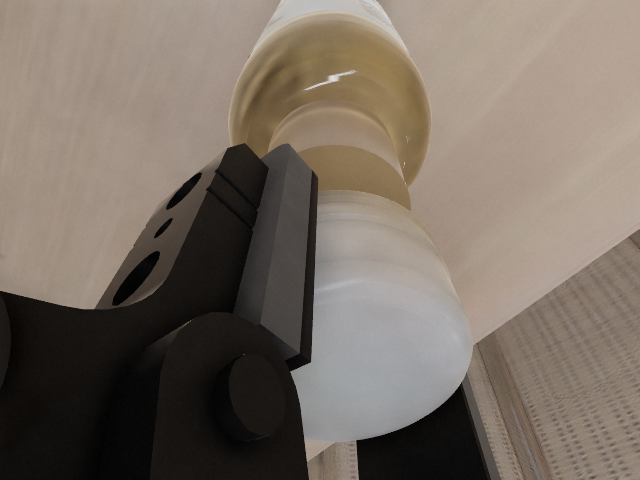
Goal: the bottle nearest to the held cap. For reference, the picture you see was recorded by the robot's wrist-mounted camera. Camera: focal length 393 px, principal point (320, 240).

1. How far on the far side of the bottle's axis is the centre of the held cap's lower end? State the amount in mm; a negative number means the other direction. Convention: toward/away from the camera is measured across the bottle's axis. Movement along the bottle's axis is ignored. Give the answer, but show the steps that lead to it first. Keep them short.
Leading end at (333, 284), bottle at (332, 216)
Gap along the axis ≈ 20.0 mm
Pushed straight on, it lands at (331, 222)
Its miss has a component of 6.0 px further from the camera
Scale that way ≈ 3.52 px/mm
Offset = 6.0 / 3.52 = 1.7 mm
=> +1.7
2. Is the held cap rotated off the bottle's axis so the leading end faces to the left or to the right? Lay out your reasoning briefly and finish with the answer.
Leading end at (333, 284)
20 mm back along its center line: (344, 373)
If it were straight, that would be at (336, 379)
The difference has a component of 8.3 px to the right
At about 6.63 px/mm, that's 8.3 / 6.63 = 1.3 mm
Its back end leans asin(1.3 / 20) = 4° that way, so its leading end points to the left
=> left
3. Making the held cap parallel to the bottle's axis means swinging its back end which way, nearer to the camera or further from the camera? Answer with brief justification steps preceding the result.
If it were straight, the held cap would be seen about 46° from end-on
It's seen about 42° from end-on
Its back end leans 46 - 42 = 4° nearer to the camera, so its leading end points further from the camera
=> further
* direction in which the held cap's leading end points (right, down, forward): [-0.06, -0.58, 0.82]
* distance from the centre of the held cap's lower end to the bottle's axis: 1.8 mm
